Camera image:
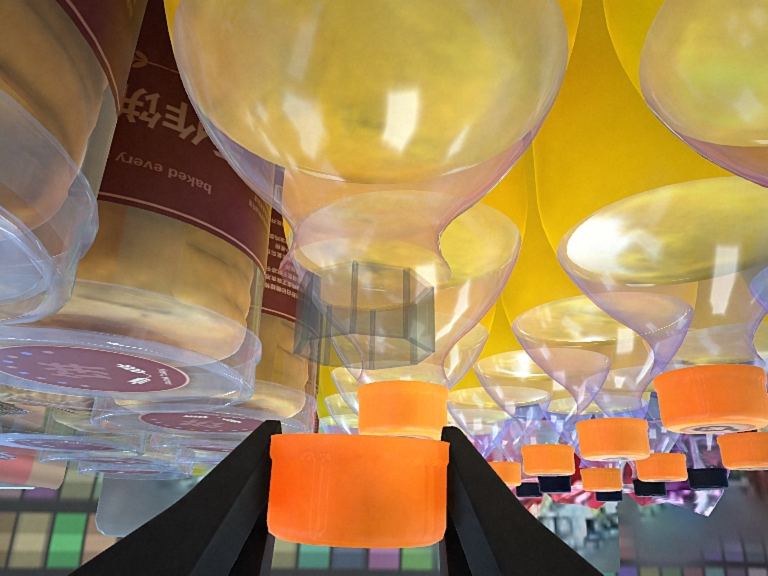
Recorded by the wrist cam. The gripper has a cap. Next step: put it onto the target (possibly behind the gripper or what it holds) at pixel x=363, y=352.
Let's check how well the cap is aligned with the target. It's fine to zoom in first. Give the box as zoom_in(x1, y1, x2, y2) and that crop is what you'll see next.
zoom_in(190, 200, 560, 570)
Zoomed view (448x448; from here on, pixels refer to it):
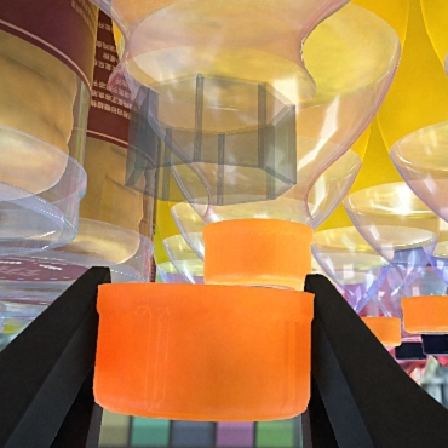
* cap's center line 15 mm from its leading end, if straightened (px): (203, 401)
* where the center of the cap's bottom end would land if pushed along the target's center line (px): (210, 188)
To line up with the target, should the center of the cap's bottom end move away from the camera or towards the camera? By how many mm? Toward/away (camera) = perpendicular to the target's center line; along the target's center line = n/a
towards, 2 mm
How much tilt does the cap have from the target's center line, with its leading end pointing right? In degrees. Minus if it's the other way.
1
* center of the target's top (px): (209, 185)
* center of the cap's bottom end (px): (206, 291)
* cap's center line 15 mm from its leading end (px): (201, 401)
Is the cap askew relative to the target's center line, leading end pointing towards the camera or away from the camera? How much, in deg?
towards, 4°
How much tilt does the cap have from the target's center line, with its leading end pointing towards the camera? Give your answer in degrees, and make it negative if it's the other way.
4
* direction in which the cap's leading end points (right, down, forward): [0.04, -0.95, 0.30]
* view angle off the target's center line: 75°
